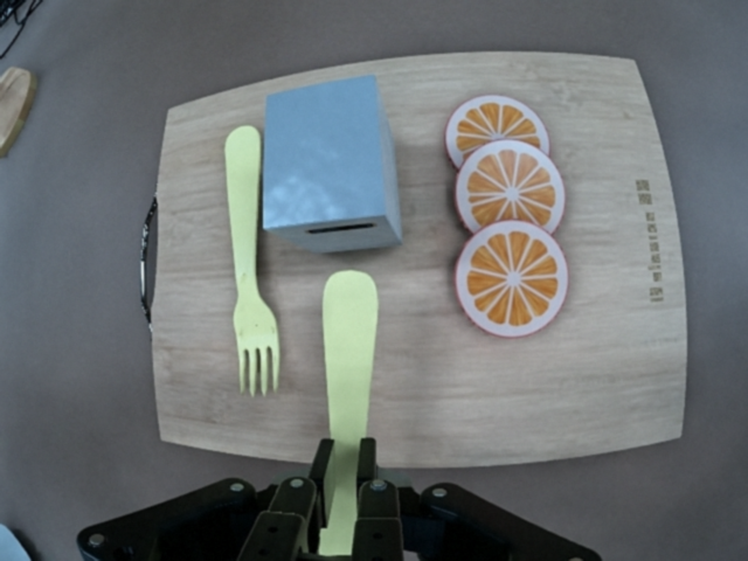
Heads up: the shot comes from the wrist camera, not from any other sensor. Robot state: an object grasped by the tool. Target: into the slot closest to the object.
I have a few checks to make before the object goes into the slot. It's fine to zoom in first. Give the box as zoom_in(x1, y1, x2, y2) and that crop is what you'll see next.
zoom_in(190, 180, 530, 520)
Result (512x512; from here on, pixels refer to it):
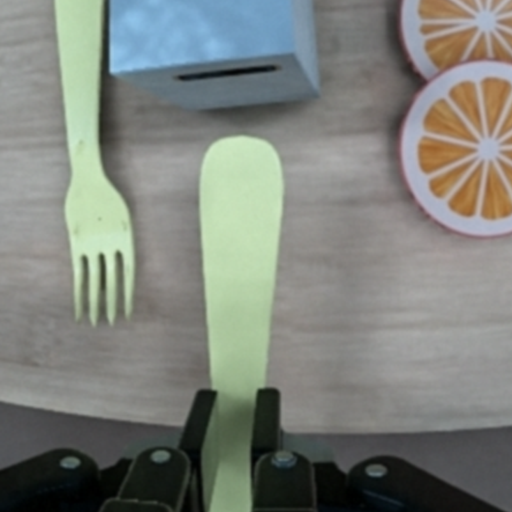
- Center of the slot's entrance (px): (226, 73)
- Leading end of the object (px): (241, 135)
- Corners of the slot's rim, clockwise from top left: (174, 75), (273, 64), (278, 70), (183, 81)
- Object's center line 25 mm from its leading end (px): (241, 227)
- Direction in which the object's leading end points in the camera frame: [-0.01, -1.00, 0.09]
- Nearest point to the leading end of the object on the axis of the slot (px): (229, 131)
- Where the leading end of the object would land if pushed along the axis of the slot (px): (238, 79)
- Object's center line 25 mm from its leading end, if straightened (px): (246, 227)
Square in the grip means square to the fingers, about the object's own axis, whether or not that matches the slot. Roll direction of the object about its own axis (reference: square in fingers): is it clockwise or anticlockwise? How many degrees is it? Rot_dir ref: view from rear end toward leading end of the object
0 degrees
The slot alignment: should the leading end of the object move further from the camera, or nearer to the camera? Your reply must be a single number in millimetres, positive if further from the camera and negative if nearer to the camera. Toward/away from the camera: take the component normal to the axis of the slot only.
-8.7
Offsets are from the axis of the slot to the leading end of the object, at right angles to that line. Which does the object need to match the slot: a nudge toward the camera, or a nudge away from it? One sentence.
It needs a nudge toward the camera.
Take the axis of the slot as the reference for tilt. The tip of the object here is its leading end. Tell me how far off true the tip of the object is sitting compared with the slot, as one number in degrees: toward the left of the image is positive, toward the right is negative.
-3°
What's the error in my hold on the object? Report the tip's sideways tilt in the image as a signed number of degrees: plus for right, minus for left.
3°
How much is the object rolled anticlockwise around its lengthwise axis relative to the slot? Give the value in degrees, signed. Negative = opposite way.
-9
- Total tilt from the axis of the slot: 3 degrees
